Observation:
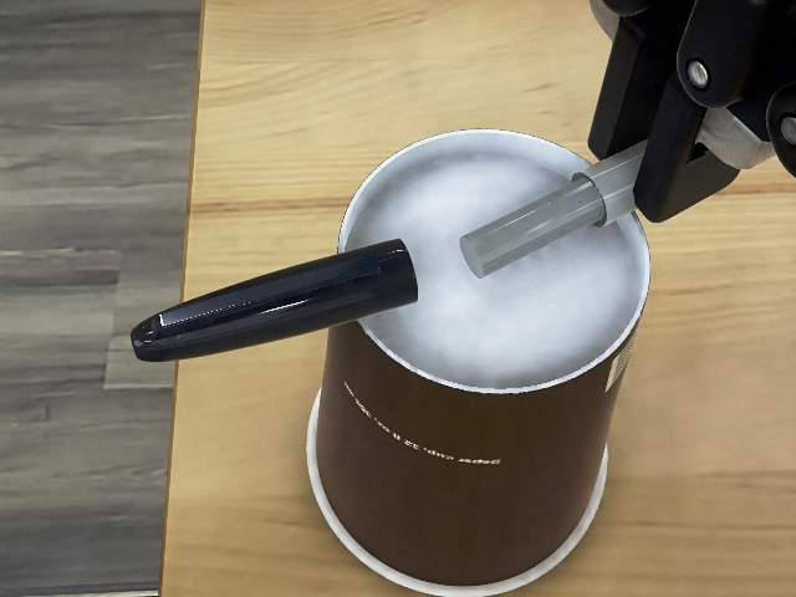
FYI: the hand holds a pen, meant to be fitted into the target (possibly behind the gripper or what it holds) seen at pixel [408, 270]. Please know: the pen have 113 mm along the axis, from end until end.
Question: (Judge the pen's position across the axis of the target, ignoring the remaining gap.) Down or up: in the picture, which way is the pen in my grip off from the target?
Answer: down

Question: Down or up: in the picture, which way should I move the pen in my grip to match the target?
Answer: up

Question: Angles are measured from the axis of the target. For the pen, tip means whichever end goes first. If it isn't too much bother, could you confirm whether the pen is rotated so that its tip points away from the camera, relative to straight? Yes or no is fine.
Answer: No

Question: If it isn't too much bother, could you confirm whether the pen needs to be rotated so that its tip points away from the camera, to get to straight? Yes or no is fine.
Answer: Yes

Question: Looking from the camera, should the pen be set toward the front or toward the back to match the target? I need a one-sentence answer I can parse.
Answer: It should be set toward the front.

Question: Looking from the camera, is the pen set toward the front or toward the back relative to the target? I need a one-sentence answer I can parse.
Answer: It is set toward the back.

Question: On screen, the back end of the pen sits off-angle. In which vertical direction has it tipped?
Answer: Up

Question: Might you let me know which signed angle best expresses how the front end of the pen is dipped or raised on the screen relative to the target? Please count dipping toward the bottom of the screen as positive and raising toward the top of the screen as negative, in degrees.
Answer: +10.3°
